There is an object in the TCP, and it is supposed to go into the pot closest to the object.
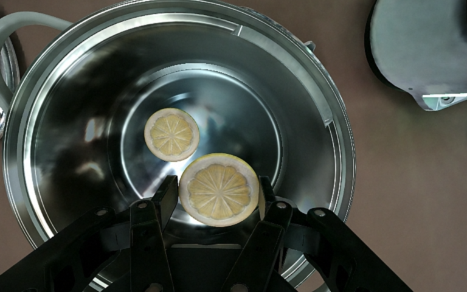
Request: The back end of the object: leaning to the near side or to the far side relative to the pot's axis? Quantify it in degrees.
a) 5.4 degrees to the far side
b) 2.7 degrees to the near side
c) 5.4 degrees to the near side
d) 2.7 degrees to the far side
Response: a
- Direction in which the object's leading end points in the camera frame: [-0.01, -0.31, 0.95]
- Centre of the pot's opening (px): (188, 184)
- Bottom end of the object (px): (219, 190)
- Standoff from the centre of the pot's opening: 3.1 mm
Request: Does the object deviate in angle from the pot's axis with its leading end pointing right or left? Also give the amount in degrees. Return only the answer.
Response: 0.5 degrees right
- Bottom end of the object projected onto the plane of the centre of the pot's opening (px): (219, 188)
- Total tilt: 5.4 degrees
